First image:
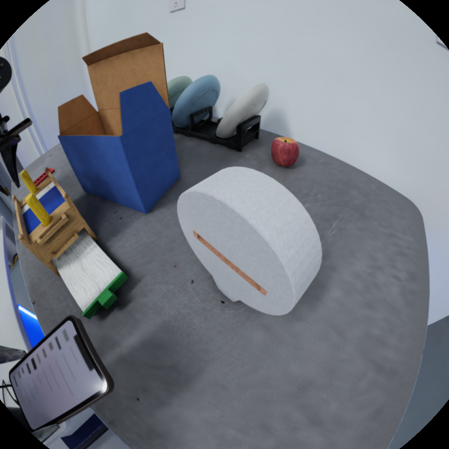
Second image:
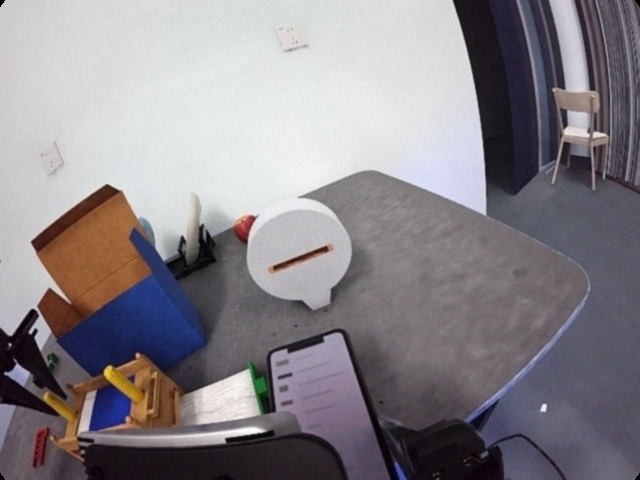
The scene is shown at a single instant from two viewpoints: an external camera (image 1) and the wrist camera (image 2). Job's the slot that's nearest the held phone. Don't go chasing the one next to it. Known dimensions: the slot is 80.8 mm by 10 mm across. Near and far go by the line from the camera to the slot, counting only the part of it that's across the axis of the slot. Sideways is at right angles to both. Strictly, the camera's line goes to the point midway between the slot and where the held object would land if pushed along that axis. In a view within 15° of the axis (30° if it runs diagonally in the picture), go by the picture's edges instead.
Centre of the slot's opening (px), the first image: [226, 261]
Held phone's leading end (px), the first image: [92, 347]
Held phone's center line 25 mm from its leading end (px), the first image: [76, 360]
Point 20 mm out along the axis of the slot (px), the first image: [210, 275]
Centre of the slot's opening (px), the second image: [300, 259]
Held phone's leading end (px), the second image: [305, 340]
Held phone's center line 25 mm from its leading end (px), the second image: [310, 362]
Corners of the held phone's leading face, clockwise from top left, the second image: [269, 348], [339, 326], [341, 331], [273, 353]
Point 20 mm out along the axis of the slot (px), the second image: [302, 266]
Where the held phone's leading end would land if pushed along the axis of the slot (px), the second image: [289, 260]
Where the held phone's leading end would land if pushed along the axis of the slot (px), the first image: [215, 249]
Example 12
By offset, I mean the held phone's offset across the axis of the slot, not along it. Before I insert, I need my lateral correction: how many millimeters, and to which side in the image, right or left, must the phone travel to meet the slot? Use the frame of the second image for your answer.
15.2 mm, right
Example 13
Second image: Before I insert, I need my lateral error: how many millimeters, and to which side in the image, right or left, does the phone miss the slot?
15.2 mm, left
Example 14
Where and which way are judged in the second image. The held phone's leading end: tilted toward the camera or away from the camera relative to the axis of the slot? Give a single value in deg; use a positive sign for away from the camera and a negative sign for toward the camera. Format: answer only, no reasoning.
-5
